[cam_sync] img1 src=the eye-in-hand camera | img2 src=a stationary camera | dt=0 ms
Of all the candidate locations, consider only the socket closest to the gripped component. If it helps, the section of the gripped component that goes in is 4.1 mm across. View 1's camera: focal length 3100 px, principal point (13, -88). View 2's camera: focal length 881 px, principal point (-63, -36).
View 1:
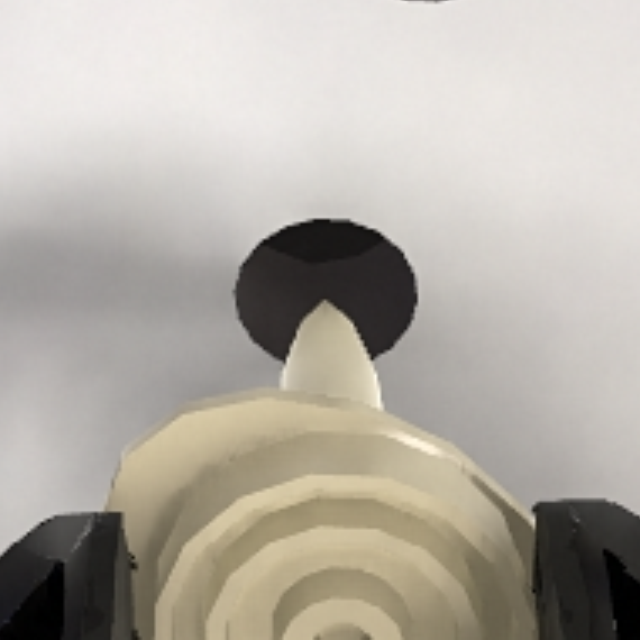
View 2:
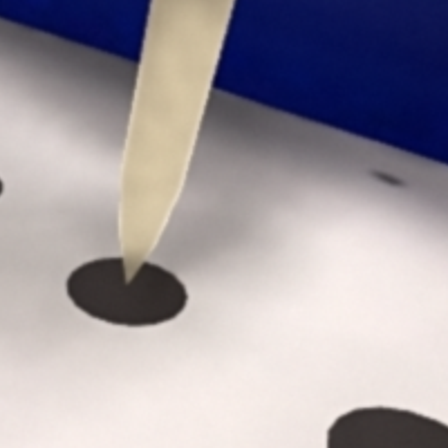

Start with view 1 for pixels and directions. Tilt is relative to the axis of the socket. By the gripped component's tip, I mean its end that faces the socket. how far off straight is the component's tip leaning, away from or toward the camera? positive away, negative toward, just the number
+11°
